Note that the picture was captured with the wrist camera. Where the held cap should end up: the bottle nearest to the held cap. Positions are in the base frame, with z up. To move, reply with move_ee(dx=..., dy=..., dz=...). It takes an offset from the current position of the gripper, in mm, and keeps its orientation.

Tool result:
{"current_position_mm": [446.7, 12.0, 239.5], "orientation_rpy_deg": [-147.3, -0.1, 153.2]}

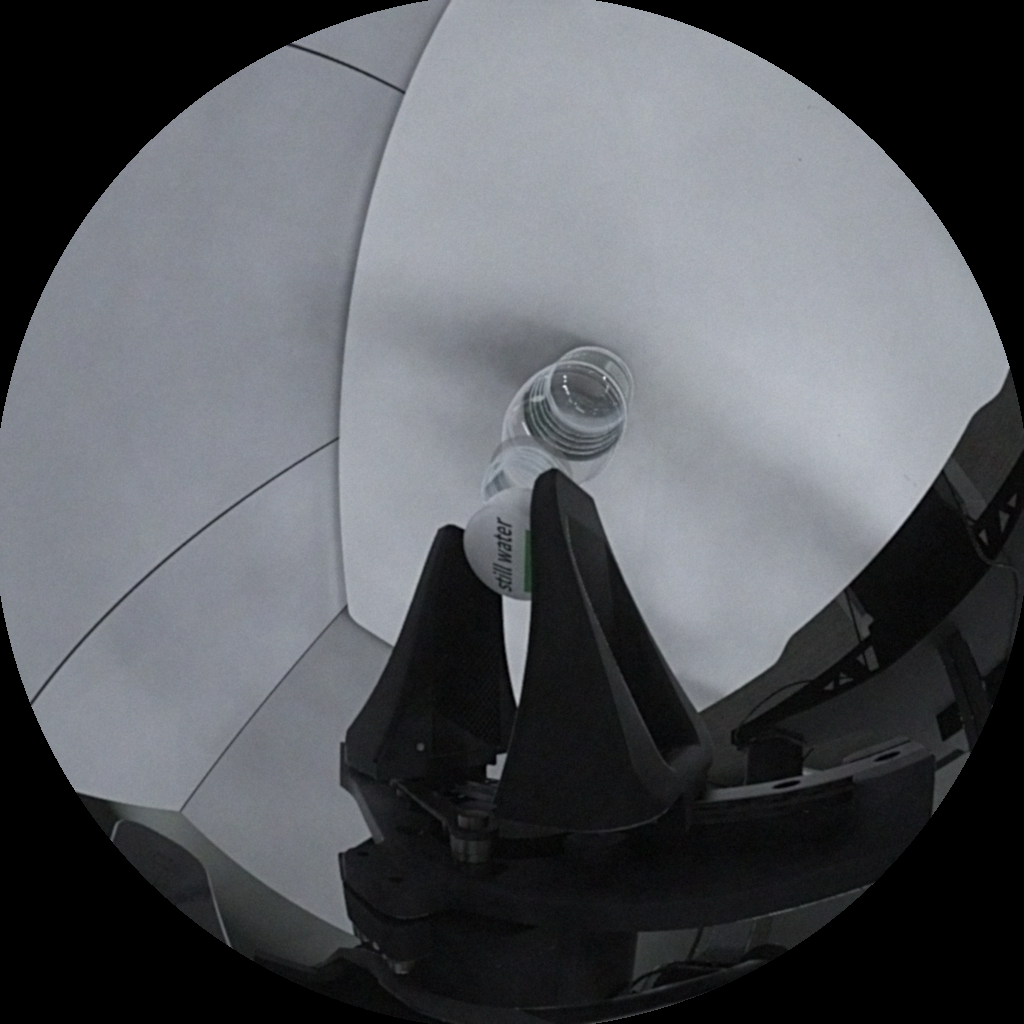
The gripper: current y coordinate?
12.0

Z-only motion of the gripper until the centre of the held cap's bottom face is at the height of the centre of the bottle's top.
move_ee(dx=0.0, dy=0.0, dz=-14.1)
